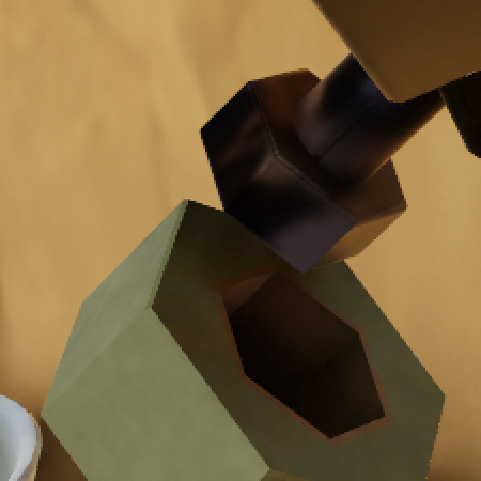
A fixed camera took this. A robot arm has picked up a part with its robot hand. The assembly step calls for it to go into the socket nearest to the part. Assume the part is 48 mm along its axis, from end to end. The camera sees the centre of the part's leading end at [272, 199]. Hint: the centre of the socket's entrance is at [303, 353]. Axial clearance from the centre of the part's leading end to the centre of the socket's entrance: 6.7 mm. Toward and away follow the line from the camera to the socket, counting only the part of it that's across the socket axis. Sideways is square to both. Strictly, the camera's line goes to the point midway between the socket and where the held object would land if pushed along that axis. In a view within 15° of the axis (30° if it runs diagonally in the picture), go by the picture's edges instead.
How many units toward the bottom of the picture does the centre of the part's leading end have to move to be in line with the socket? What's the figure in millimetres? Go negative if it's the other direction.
14

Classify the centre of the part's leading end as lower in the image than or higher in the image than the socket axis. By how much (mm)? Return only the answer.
higher, 14 mm
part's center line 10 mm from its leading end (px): [329, 144]
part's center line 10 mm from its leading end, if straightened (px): [328, 144]
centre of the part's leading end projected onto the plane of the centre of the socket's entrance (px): [235, 236]
